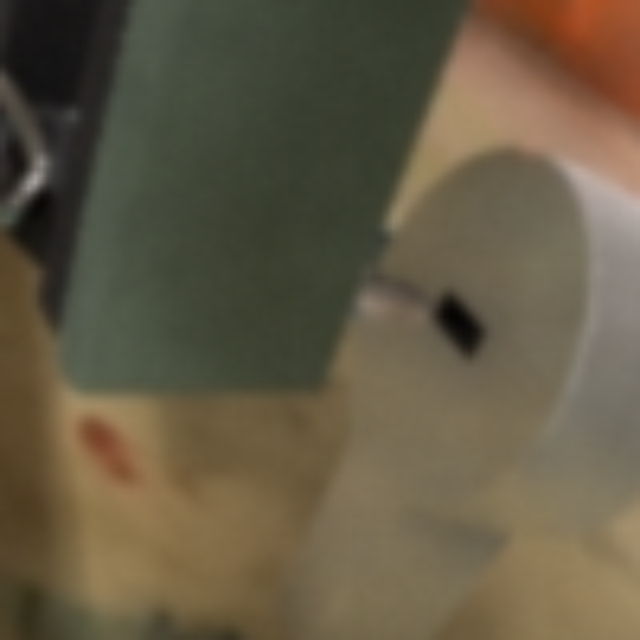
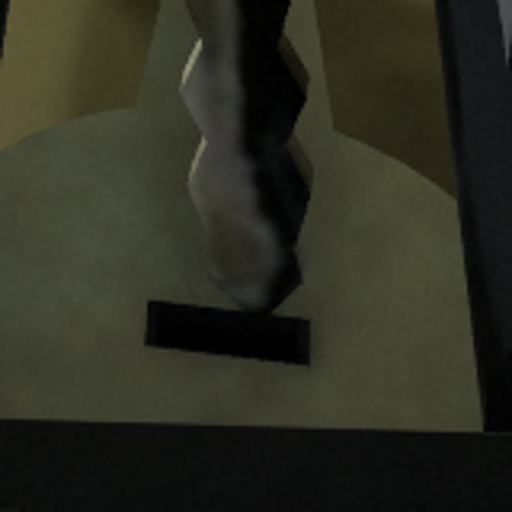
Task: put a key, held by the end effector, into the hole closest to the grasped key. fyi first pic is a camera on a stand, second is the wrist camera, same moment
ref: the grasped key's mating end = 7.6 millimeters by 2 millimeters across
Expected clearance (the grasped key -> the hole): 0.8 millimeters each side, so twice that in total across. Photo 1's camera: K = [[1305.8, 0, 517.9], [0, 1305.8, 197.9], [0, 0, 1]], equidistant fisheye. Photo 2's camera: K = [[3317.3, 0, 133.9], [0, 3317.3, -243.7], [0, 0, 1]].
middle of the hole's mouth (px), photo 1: [458, 324]
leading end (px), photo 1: [430, 310]
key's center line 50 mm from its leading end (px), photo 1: [46, 190]
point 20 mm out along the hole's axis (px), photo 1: [310, 272]
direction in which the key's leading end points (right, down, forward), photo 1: [0.63, 0.27, 0.73]
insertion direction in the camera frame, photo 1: [0.74, 0.32, 0.59]
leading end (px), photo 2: [259, 300]
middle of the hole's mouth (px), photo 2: [227, 332]
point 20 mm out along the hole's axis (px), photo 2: [274, 104]
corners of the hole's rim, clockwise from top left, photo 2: [158, 303], [298, 321], [298, 361], [155, 344]
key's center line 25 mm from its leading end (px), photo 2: [240, 10]
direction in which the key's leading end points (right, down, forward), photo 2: [0.07, 0.78, 0.62]
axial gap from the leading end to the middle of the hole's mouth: 3.1 mm
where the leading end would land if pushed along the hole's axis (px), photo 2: [251, 334]
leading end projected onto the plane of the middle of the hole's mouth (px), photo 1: [452, 317]
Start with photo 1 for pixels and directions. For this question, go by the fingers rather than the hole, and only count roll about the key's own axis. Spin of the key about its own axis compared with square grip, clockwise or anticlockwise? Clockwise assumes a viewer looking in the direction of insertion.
clockwise
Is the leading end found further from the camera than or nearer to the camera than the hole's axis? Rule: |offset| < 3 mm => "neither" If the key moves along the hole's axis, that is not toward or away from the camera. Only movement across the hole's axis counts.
neither
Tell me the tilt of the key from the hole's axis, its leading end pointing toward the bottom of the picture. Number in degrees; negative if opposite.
-2
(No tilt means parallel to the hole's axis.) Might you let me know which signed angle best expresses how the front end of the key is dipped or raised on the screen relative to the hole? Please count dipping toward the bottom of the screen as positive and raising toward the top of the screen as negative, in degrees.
-2°
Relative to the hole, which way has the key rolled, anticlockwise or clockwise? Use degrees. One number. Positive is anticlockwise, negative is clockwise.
-5
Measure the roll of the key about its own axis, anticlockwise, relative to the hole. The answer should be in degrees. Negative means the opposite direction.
-5
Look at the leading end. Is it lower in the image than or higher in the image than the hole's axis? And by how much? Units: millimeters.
higher, 0.4 mm
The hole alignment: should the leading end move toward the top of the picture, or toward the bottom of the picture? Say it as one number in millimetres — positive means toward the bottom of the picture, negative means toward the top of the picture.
0.4
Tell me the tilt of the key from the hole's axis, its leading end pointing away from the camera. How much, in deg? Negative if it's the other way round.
11
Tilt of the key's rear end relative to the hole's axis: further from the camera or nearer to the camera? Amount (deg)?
nearer, 11 degrees
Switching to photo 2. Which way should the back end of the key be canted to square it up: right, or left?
It should be canted right.
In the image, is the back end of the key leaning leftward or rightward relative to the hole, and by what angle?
Leftward, 11°
